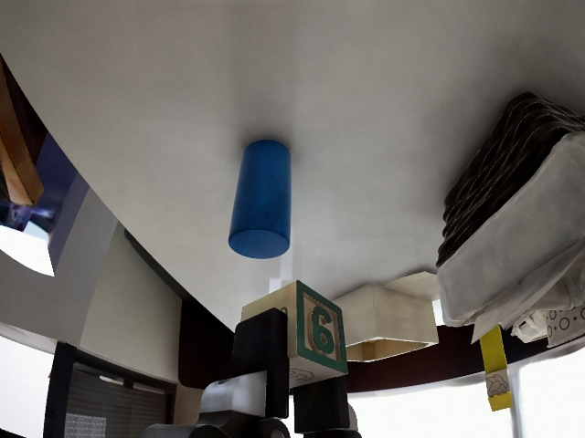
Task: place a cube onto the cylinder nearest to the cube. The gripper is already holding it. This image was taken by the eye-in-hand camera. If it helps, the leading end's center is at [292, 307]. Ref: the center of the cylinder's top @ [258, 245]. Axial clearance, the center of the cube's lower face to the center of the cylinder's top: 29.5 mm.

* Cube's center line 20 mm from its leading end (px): [292, 351]
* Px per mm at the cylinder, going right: 2.1
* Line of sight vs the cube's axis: 59 deg
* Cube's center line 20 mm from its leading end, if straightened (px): [292, 353]
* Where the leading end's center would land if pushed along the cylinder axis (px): [292, 248]
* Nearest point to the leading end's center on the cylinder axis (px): [254, 305]
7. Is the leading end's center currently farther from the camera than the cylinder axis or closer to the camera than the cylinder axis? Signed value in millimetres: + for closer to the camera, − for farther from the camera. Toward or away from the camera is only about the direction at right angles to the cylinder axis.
-0.7
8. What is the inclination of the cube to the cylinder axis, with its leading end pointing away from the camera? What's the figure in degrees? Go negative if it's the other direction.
12
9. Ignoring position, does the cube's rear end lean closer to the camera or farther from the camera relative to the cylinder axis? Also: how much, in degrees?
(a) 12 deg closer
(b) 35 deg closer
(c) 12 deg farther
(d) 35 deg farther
a
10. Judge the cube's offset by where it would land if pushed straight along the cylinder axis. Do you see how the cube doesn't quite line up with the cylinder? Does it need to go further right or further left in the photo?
It needs to go further left.
